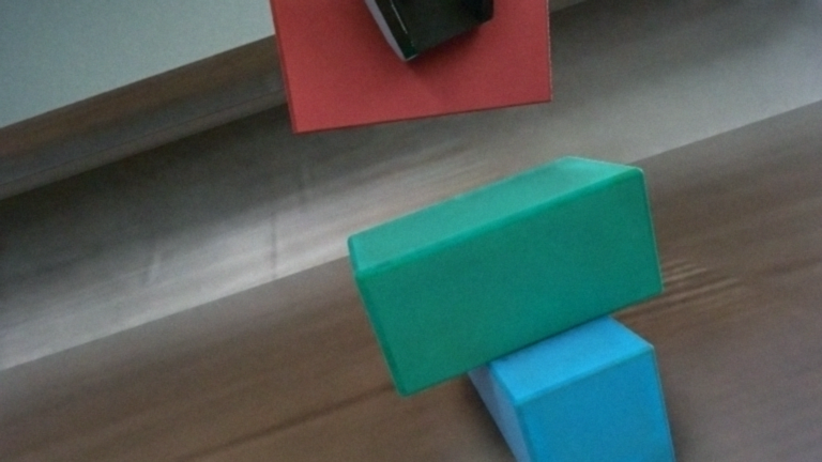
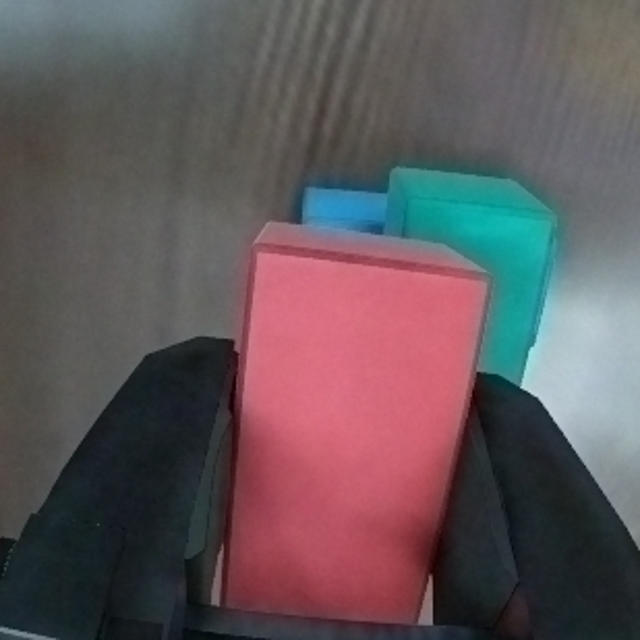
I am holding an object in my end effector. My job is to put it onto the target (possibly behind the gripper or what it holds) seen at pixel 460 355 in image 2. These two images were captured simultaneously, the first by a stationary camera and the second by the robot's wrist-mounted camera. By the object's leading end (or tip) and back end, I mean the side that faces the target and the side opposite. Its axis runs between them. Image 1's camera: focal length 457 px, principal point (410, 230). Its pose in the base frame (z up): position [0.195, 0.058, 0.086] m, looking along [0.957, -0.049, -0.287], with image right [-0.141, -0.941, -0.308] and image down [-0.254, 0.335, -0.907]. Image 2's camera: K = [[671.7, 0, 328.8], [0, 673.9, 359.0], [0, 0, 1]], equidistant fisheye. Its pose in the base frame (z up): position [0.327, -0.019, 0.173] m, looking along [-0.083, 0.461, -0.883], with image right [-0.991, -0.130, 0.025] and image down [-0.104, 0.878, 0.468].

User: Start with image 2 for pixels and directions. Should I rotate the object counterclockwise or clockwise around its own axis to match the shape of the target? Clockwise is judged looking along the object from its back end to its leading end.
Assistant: Counterclockwise

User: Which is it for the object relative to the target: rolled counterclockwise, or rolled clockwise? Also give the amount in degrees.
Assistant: Clockwise, 3°

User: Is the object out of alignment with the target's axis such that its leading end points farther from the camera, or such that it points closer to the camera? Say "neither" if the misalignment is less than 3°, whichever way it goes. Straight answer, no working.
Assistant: Farther

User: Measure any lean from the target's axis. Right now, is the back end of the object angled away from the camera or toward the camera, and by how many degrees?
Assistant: Toward the camera, 11 degrees

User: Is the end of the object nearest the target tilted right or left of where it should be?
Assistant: left

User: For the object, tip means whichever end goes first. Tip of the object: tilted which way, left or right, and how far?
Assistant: 3° to the left

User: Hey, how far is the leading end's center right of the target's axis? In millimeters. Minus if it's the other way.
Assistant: -25.1

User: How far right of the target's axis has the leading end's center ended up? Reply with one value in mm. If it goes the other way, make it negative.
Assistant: -25.1
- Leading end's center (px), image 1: (417, 118)
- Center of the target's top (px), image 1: (478, 204)
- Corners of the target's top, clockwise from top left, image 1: (344, 236), (569, 153), (647, 165), (351, 277)
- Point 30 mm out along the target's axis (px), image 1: (439, 66)
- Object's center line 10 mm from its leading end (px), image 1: (413, 77)
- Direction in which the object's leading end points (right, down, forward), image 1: [0.12, 0.96, 0.25]
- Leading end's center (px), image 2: (331, 413)
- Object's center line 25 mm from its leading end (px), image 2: (337, 481)
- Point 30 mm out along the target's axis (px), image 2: (496, 442)
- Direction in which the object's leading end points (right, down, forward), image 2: [-0.03, -0.29, 0.96]
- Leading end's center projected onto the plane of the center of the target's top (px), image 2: (328, 356)
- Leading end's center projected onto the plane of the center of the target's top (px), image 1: (440, 190)
